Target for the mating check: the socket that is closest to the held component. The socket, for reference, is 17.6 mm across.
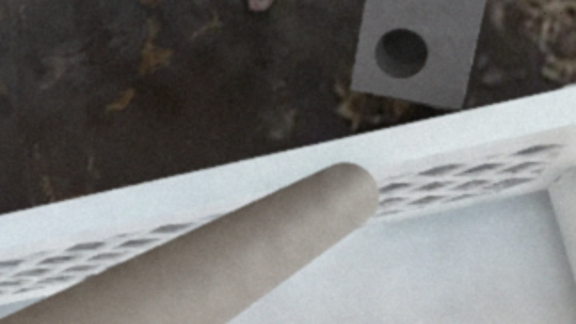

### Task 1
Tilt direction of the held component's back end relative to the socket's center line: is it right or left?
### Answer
left
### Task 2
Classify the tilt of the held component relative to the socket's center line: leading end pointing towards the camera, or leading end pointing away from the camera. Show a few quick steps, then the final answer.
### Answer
Leading end at [346, 194]
50 mm back along its center line: [277, 235]
If it were straight, that would be at [301, 291]
The difference has a component of 35.8 px towards the camera
At about 4.54 px/mm, that's 35.8 / 4.54 = 7.9 mm
Its back end leans asin(7.9 / 50) = 9° that way, so its leading end points away from the camera
Final answer: away
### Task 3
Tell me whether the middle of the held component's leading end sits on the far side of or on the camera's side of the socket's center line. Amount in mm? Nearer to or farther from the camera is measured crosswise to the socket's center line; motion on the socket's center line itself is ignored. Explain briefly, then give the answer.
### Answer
Leading end at [346, 194], socket at [401, 53]
Gap along the axis ≈ 122.0 mm
Pushed straight in, it lands at [407, 62]
Its miss has a component of 5.6 px away from the camera
Scale that way ≈ 2.85 px/mm
Offset = 5.6 / 2.85 = 2.0 mm
Final answer: far side, 2.0 mm
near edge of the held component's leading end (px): [361, 166]
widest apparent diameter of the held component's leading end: 67 px
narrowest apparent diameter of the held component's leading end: 63 px
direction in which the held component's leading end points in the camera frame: [0.48, -0.12, 0.87]
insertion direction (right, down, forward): [0.39, -0.33, 0.86]
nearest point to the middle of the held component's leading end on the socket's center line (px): [336, 181]
